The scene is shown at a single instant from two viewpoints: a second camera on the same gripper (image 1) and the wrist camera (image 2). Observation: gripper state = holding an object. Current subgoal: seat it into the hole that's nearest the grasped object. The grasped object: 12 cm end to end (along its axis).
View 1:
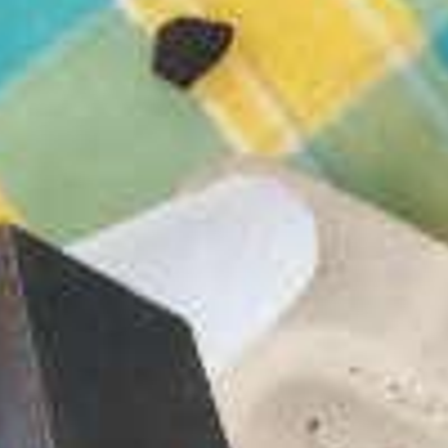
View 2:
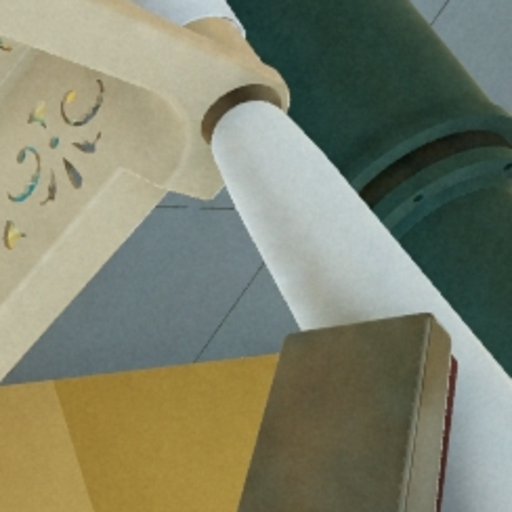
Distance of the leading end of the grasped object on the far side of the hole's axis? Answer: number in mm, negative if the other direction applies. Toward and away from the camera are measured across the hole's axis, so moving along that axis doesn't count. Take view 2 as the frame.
0.4

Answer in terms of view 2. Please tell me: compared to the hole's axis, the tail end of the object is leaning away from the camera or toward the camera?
toward
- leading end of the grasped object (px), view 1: (253, 245)
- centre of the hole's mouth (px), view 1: (247, 244)
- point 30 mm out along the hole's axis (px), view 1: (247, 242)
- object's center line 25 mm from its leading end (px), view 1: (175, 292)
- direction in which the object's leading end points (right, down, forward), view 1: [0.28, -0.18, 0.94]
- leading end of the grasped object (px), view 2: (251, 138)
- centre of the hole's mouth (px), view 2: (241, 117)
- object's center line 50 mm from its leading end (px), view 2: (358, 297)
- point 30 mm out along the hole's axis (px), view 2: (314, 238)
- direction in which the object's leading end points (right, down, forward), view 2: [-0.35, -0.40, 0.85]
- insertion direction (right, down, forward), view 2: [-0.45, -0.66, 0.60]
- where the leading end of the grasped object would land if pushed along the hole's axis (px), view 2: (240, 119)
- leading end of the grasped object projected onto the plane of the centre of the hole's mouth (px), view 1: (253, 245)

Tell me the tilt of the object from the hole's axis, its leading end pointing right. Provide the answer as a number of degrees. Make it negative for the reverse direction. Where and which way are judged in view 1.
18
